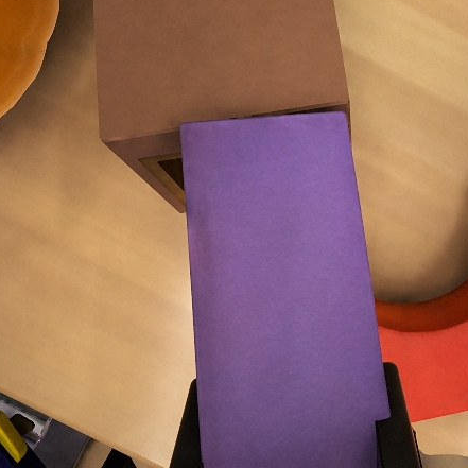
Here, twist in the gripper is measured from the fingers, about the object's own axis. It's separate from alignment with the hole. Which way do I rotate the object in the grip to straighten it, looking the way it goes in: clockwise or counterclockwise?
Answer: counterclockwise
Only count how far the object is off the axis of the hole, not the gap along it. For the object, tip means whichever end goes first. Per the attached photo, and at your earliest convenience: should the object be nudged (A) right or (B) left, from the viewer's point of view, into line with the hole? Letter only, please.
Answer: B
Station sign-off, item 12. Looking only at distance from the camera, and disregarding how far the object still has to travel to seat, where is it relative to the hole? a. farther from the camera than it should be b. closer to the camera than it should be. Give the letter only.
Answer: b
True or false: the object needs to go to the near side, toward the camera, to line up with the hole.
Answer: False
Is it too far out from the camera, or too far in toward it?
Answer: Too far in toward the camera, 25 mm.
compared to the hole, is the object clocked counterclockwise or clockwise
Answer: clockwise
